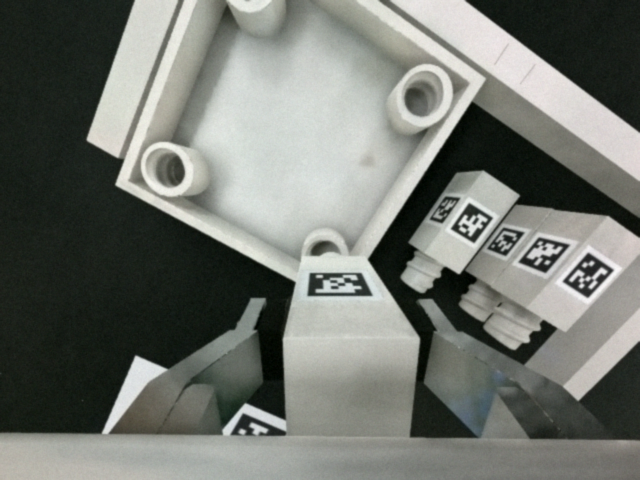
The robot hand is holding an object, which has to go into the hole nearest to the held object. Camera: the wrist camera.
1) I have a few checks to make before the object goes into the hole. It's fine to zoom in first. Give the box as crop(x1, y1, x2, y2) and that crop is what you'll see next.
crop(210, 190, 400, 380)
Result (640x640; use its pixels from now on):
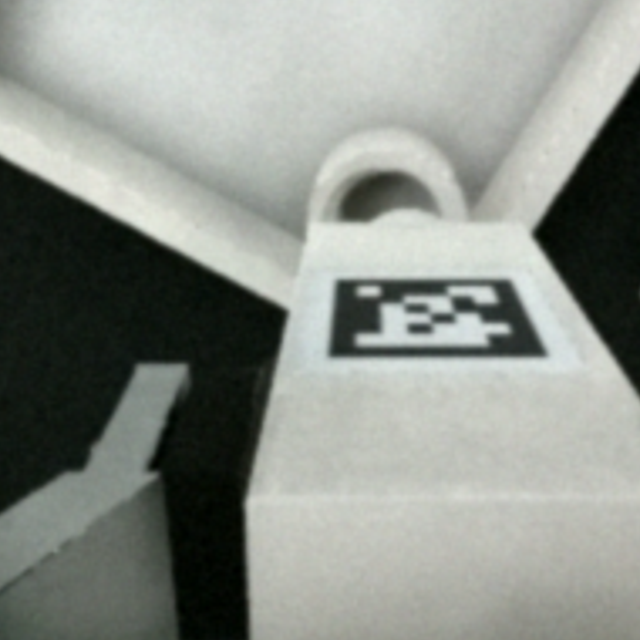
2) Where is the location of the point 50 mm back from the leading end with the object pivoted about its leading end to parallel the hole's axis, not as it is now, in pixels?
(424, 413)
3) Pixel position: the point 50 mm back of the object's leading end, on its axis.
(429, 410)
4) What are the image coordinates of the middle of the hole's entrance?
(383, 225)
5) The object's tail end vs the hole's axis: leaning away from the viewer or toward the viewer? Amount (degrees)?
0°
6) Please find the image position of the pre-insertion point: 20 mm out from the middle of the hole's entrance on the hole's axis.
(385, 259)
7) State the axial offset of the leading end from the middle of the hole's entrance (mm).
18.8 mm
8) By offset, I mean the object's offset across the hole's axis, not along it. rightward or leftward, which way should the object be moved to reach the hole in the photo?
leftward
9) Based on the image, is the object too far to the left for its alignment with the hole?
No
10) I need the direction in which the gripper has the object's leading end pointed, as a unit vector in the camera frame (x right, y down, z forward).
[-0.01, -0.22, 0.98]
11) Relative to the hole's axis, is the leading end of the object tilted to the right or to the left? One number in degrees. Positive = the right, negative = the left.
-1
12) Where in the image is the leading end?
(406, 262)
